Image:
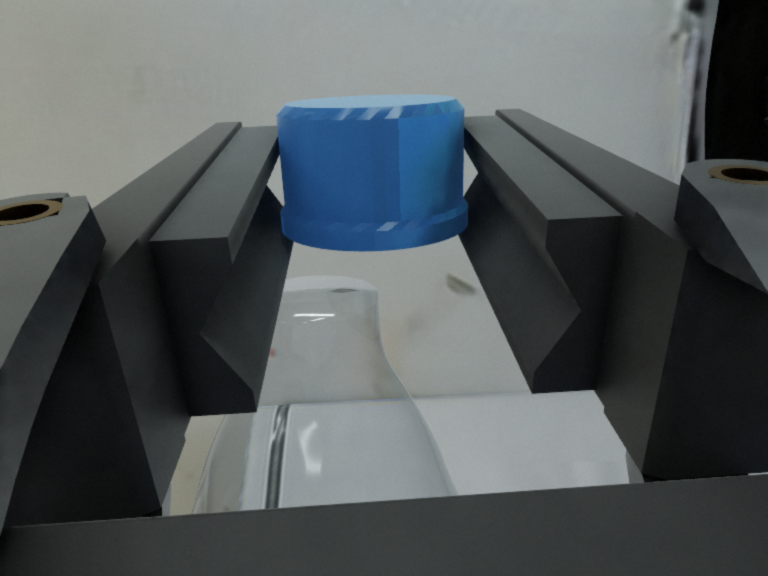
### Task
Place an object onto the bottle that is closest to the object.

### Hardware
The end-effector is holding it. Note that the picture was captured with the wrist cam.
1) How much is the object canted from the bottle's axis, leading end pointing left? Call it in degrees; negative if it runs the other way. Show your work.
Leading end at (374, 223)
20 mm back along its center line: (370, 105)
If it were straight, that would be at (370, 105)
The difference has a component of 0.4 px left
At about 6.01 px/mm, that's 0.4 / 6.01 = 0.1 mm
Its top leans asin(0.1 / 20) = 0° that way
Final answer: 0

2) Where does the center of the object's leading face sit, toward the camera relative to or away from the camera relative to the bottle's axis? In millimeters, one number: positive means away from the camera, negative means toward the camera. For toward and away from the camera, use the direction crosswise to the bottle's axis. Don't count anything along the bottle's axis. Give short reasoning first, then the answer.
Leading end at (374, 223), bottle at (311, 295)
Gap along the axis ≈ 14.9 mm
Pushed straight on, it lands at (378, 301)
Its miss has a component of 11.0 px toward the camera
Scale that way ≈ 1.74 px/mm
Offset = 11.0 / 1.74 = 6.3 mm
Final answer: -6.3

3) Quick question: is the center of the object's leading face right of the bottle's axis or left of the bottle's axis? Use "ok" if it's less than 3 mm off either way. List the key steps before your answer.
Leading end at (374, 223), bottle at (311, 295)
Gap along the axis ≈ 14.9 mm
Pushed straight on, it lands at (378, 301)
Its miss has a component of 66.5 px right
Scale that way ≈ 5.27 px/mm
Offset = 66.5 / 5.27 = 12.6 mm
Final answer: Right

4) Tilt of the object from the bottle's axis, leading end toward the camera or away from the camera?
Away

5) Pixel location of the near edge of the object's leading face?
(382, 251)

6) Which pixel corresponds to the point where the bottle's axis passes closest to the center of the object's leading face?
(305, 219)
